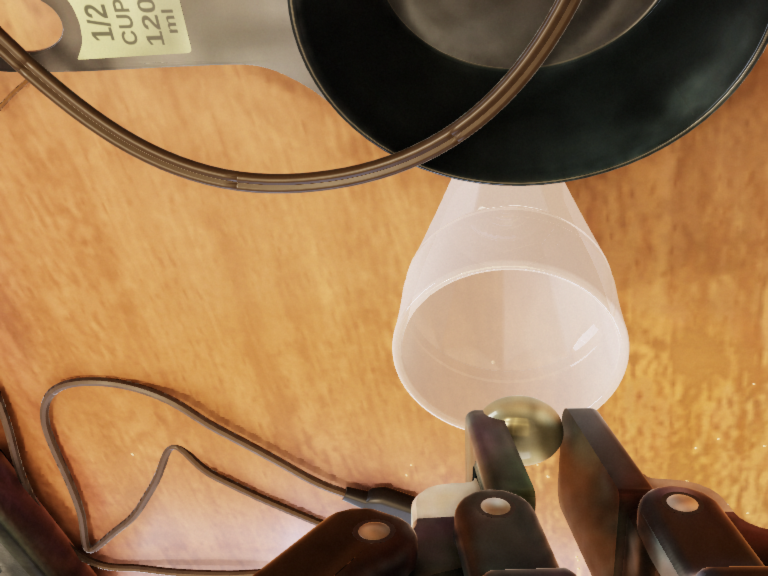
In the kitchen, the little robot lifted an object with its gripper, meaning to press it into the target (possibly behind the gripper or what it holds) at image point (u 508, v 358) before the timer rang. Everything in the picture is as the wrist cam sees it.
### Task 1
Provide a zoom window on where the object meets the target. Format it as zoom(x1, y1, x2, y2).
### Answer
zoom(318, 80, 768, 530)
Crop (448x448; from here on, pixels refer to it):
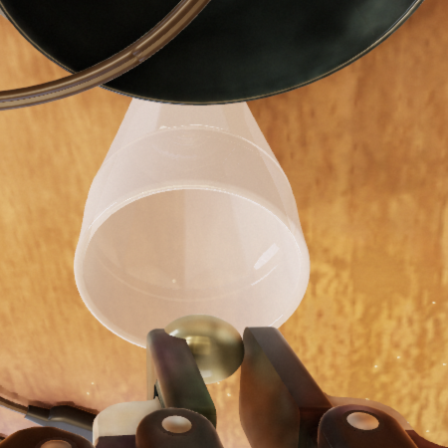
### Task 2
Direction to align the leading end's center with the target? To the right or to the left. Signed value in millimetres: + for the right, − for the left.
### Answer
-1.9
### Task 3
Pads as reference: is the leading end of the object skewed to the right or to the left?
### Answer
right
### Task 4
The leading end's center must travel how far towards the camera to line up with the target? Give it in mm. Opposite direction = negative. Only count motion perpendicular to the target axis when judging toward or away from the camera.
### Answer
0.6
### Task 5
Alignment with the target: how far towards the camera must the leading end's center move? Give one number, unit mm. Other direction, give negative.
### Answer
0.6
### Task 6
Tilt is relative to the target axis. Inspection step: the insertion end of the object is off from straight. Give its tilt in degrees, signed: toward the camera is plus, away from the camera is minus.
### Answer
4°
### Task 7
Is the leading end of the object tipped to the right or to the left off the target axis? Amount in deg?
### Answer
right, 2 degrees
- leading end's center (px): [200, 336]
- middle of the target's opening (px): [189, 277]
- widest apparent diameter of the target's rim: 218 px
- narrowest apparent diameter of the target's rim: 160 px
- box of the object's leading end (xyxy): [160, 308, 241, 361]
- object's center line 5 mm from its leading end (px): [200, 355]
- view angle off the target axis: 42 degrees
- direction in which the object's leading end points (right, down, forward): [0.13, -0.66, 0.74]
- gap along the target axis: 17.0 mm
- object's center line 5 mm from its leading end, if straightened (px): [200, 354]
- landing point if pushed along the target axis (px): [198, 278]
